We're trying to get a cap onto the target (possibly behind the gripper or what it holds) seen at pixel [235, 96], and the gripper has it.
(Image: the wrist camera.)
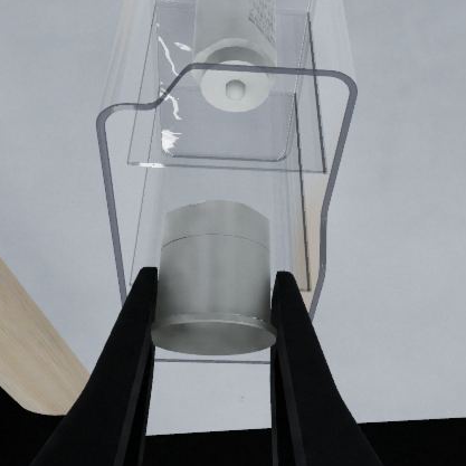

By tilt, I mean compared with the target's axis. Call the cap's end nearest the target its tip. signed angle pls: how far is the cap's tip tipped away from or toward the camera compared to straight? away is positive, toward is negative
-11.7°
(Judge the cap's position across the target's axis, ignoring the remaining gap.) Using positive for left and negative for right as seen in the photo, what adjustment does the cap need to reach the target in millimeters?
-3 mm
